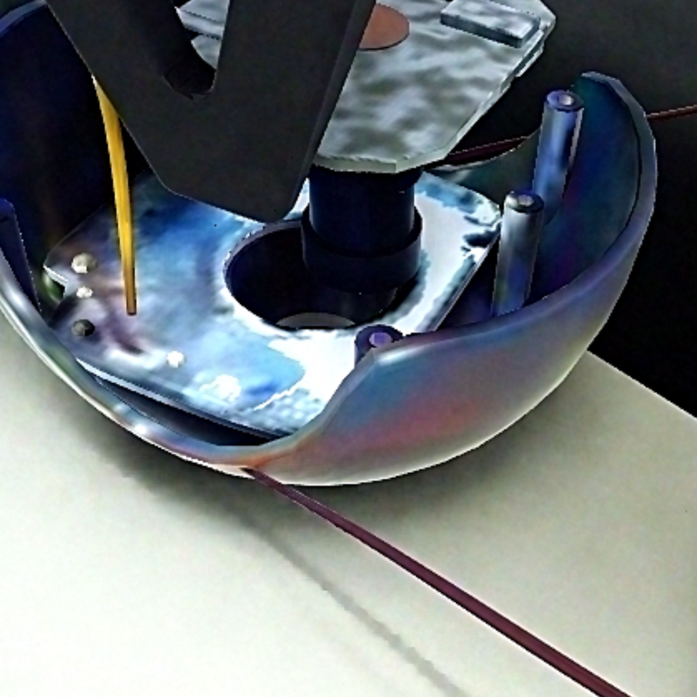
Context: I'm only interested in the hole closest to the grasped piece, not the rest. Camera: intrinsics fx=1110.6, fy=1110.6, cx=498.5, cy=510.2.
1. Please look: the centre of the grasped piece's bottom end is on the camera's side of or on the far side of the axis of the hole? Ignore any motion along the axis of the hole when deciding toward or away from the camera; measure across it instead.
Far side
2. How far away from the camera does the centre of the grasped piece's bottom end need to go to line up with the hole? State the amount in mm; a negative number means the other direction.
-2.6
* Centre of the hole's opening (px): (314, 271)
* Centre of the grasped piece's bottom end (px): (362, 259)
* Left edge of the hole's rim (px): (224, 268)
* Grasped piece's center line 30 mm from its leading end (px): (361, 53)
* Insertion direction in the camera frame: [-0.11, 0.64, 0.76]
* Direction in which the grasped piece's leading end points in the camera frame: [-0.09, 0.64, 0.77]
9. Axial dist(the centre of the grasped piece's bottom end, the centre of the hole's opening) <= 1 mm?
Yes
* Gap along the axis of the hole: 0.3 mm
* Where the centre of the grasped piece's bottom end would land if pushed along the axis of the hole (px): (362, 260)
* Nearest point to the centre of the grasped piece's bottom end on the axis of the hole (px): (314, 269)
